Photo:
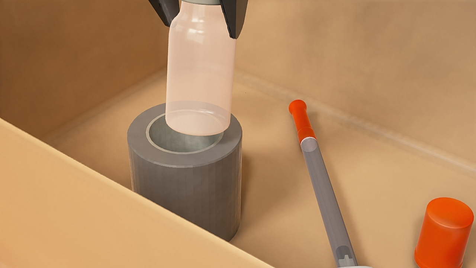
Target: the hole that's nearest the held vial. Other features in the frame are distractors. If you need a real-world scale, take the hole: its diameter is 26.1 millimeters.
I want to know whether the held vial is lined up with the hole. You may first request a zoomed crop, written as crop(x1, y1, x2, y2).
crop(110, 0, 340, 230)
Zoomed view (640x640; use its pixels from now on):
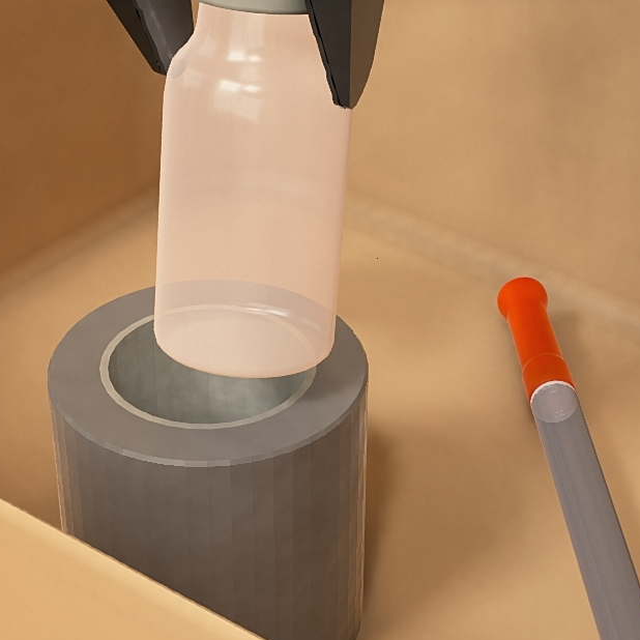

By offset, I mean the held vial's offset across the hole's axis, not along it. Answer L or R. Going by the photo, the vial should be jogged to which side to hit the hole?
L

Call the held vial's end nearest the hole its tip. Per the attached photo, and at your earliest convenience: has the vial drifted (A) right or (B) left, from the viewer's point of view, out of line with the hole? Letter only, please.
A

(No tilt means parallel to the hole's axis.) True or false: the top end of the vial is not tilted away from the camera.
False

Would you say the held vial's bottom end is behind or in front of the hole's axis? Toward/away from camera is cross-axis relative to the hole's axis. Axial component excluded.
in front

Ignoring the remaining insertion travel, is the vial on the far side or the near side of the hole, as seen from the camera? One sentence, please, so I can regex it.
It is on the near side.

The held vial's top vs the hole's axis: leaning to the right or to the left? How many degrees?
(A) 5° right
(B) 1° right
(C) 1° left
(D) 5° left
A

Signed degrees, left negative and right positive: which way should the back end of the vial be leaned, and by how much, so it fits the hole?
-5°
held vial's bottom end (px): (243, 347)
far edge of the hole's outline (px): (207, 308)
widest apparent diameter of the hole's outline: 200 px
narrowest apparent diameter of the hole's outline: 114 px
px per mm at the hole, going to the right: 7.7
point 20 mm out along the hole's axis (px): (203, 232)
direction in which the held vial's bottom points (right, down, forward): [-0.08, 0.92, 0.39]
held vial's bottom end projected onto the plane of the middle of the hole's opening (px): (244, 372)
